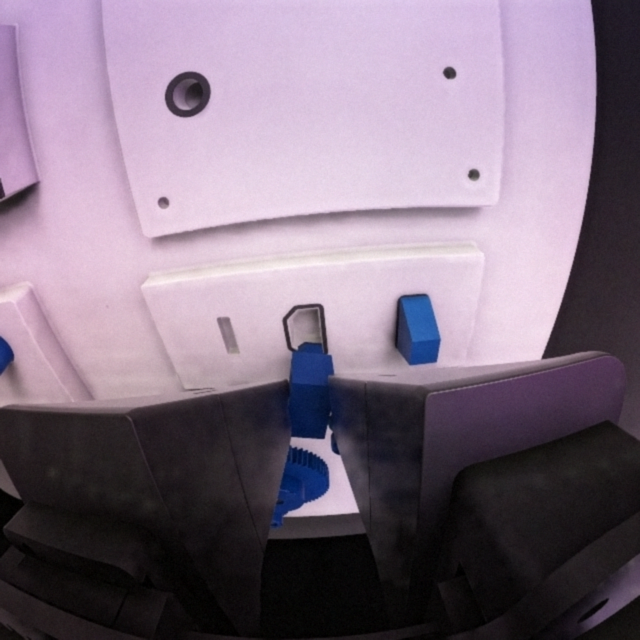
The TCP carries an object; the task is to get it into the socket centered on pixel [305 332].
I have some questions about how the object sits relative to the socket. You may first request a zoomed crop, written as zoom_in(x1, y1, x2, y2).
zoom_in(210, 270, 420, 480)
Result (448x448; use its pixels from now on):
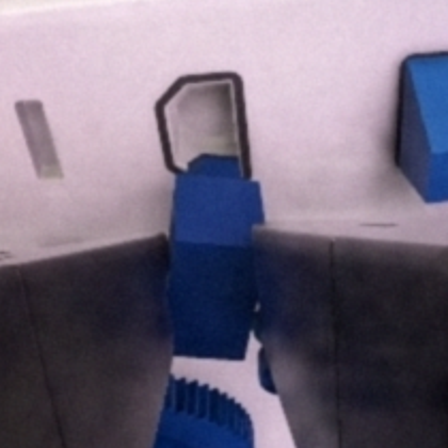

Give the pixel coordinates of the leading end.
[207, 197]

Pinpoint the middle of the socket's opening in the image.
[203, 133]

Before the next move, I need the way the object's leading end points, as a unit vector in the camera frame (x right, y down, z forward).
[-0.05, -0.45, 0.89]

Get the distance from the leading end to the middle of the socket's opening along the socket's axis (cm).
0.43

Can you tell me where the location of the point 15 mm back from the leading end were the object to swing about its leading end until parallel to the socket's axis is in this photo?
[208, 264]

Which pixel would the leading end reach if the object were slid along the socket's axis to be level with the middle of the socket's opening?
[207, 180]

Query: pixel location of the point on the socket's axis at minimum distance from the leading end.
[203, 150]

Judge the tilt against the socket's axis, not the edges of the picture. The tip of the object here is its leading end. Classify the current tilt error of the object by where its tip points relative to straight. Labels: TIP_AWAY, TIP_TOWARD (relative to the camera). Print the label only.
TIP_AWAY

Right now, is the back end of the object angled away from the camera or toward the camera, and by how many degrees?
Toward the camera, 8 degrees

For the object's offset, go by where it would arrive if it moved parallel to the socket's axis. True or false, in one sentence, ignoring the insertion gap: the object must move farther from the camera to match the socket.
False, it must not move farther from the camera.
